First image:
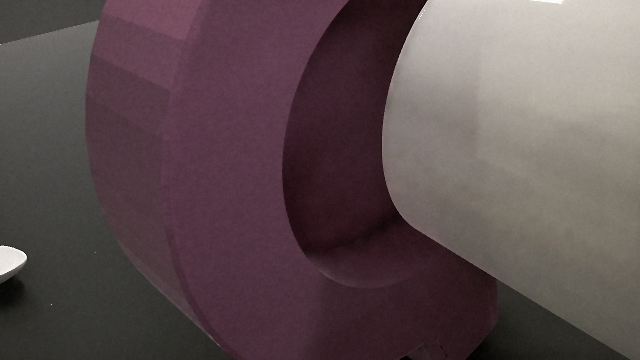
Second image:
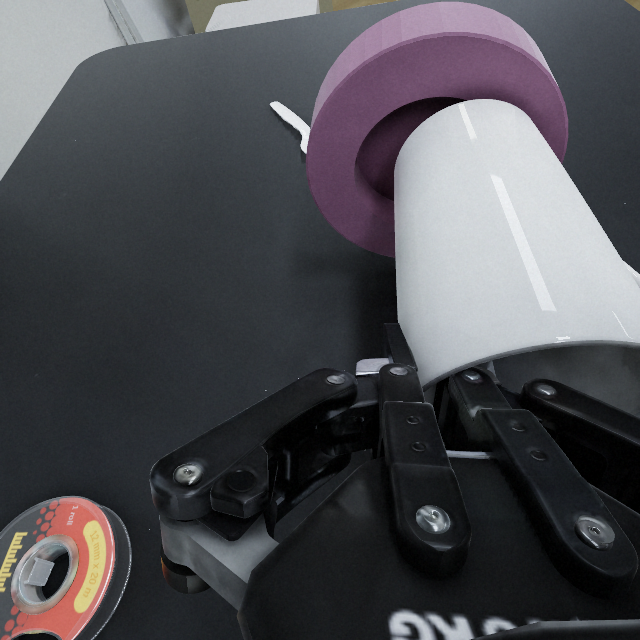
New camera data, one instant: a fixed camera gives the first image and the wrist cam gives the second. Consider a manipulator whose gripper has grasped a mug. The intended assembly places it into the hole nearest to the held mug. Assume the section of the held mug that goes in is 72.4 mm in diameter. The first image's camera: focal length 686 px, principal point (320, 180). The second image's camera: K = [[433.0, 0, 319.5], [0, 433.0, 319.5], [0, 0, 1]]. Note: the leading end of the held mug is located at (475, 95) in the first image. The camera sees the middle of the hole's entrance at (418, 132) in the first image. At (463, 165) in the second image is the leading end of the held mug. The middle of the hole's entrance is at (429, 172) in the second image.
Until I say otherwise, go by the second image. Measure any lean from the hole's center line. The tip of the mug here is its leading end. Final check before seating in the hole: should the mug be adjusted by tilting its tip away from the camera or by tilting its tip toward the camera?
It should be adjusted by tilting its tip 4° away from the camera.
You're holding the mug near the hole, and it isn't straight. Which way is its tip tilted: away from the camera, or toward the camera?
toward
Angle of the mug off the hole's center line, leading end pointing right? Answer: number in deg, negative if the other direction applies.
-3
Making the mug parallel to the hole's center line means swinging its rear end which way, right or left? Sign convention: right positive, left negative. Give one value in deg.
-3
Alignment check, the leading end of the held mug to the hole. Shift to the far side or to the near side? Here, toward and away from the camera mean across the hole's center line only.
far side
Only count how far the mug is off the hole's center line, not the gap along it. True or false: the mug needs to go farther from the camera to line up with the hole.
True
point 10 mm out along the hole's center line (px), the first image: (452, 144)
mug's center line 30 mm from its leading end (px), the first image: (597, 132)
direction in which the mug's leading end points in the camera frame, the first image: [-0.69, -0.34, 0.64]
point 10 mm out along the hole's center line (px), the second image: (430, 184)
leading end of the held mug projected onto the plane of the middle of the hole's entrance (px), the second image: (462, 161)
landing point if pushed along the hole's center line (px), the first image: (465, 92)
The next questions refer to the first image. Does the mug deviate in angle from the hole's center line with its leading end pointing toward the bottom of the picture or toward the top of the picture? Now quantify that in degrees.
up, 1°
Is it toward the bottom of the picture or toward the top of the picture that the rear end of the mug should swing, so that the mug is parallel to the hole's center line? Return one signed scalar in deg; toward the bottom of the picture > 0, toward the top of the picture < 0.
-1
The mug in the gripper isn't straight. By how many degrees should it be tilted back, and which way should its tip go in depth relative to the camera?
5°, tip away from the camera
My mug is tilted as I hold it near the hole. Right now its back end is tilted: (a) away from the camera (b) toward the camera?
a
